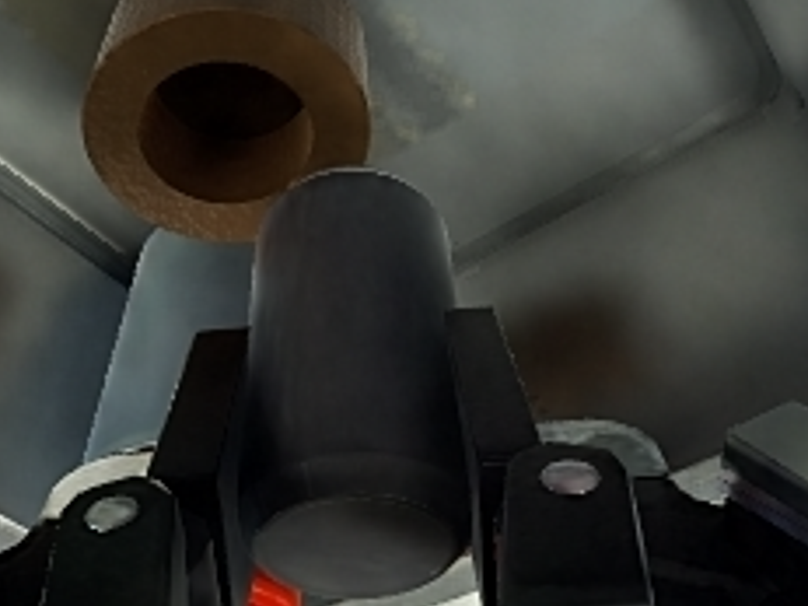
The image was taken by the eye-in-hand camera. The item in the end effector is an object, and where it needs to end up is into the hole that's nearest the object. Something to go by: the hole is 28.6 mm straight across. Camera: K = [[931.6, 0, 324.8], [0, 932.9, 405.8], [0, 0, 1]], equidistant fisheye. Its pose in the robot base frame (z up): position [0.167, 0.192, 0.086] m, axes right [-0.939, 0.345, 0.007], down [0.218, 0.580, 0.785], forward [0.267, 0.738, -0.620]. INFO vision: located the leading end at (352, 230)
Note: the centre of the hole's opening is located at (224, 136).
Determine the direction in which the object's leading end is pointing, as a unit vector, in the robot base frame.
[-0.01, 0.03, -1.00]
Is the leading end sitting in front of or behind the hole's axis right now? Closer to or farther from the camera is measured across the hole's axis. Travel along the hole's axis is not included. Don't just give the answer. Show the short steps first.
Leading end at (352, 230), hole at (224, 136)
Gap along the axis ≈ 20.2 mm
Pushed straight in, it lands at (348, 150)
Its miss has a component of 9.4 px away from the viewer
Scale that way ≈ 4.96 px/mm
Offset = 9.4 / 4.96 = 1.9 mm
So: Behind
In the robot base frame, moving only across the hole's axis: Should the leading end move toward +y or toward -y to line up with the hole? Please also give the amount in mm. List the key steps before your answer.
Move to the right ≈ -20.2 mm, along [-0.92, 0.40, 0.00]
Move away from the viewer ≈ -1.9 mm, along [0.40, 0.92, 0.00]
y: -20.2 × 0.4 + -1.9 × 0.92 = -9.8 mm
So: -y, 9.8 mm
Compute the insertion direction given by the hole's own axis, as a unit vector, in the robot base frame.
[0.00, 0.00, -1.00]
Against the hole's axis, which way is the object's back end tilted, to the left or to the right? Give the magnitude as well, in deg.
Left, 1°
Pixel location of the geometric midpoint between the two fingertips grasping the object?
(353, 370)
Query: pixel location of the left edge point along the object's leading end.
(267, 226)
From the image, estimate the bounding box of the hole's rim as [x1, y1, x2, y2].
[137, 61, 312, 204]
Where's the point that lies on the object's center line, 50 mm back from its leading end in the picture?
(355, 519)
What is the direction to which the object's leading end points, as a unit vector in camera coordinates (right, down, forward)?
[0.01, -0.77, 0.64]
